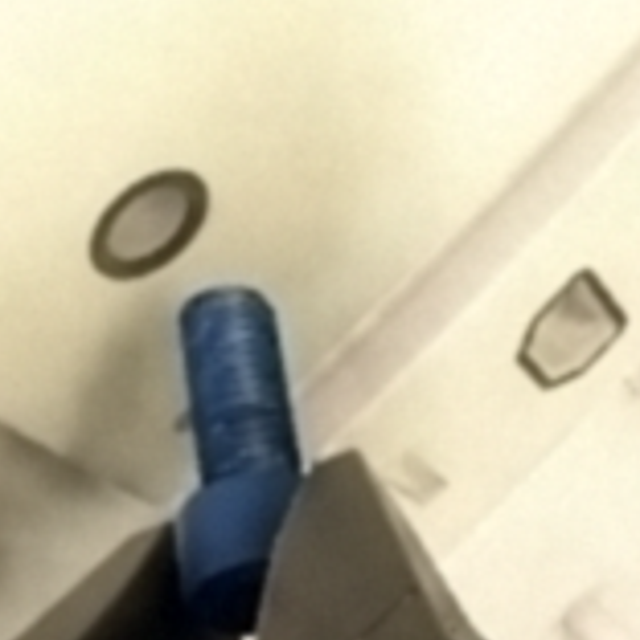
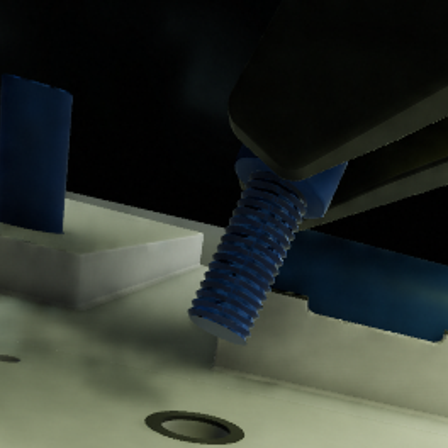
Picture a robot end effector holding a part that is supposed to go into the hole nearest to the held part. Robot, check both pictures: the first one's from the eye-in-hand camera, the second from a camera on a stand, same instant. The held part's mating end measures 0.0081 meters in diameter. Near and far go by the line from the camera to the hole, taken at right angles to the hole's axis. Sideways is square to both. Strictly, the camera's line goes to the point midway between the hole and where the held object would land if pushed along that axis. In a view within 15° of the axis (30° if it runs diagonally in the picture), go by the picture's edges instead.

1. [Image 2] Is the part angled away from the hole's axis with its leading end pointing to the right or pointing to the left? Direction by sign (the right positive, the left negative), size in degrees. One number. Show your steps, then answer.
Leading end at (216, 329)
20 mm back along its center line: (278, 192)
If it were straight, that would be at (241, 162)
The difference has a component of 44.0 px to the right
At about 8.5 px/mm, that's 44.0 / 8.5 = 5.2 mm
Its back end leans asin(5.2 / 20) = 15° that way, so its leading end points to the left
So: -15
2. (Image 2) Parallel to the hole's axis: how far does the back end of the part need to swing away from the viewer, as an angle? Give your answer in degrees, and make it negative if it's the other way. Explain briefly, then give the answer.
If it were straight, the part would be seen about 79° from end-on
It's seen about 102° from end-on
Its back end leans 102 - 79 = 23° away from the viewer, so its leading end points toward the viewer
So: -23
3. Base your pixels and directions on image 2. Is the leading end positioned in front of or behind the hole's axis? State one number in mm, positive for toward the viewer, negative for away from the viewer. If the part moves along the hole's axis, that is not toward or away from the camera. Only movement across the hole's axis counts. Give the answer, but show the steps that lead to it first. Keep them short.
Image 2: leading end at (216, 329), hole at (196, 426)
Image 1: leading end at (226, 314), hole at (150, 225)
Let g be the gap along the axis, d the offset away from image 2's camera, and s the offset to the right in image 2
s ≈ 0.8 mm
In image 2 it looks 12.5 mm out along the axis: 0.95 g + 0.32 d = 12.5
In image 1 it looks -0.3 mm across the axis (right is positive): -0.97 d - 0.24 s = -0.3
Solving: g = 13.1 mm, d = 0.1 mm
So: -0.1
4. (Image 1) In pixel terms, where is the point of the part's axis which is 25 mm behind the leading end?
(264, 562)
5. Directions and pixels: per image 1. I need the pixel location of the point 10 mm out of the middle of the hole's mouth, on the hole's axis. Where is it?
(211, 293)
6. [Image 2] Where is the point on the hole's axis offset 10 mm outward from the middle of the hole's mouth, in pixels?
(206, 353)
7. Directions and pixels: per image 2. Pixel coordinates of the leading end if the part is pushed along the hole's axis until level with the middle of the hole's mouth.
(202, 427)
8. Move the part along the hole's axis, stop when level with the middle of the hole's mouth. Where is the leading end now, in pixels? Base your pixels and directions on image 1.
(144, 224)
